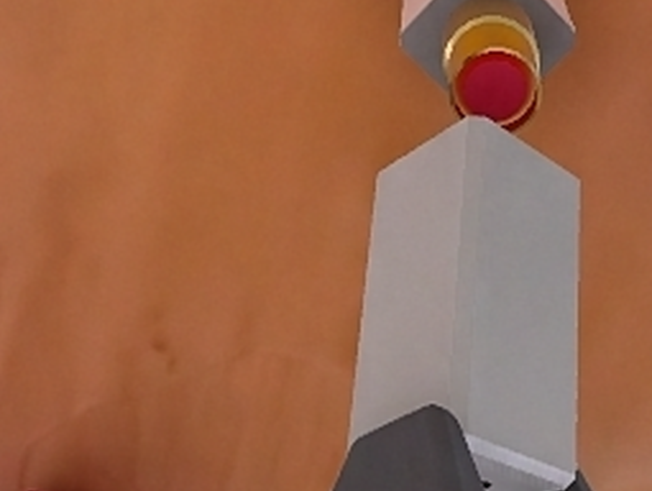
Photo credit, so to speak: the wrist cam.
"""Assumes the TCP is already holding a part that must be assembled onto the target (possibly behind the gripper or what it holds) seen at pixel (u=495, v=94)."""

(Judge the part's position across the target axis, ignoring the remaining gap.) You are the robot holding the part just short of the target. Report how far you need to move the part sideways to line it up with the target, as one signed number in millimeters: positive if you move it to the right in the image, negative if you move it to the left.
+3.7 mm
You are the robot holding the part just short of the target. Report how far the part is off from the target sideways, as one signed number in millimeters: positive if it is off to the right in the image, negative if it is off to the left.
-3.7 mm
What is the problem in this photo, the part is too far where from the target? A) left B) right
A
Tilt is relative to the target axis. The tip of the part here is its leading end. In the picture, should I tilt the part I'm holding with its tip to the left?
Yes
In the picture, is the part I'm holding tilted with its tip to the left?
No
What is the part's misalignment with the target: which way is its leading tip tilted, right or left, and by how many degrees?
Right, 8 degrees
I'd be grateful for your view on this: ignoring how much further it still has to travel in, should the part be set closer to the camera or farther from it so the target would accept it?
closer
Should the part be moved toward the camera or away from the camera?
toward the camera
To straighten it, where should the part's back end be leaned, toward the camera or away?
It should be leaned toward the camera.
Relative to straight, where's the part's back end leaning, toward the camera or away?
It's leaning away from the camera.
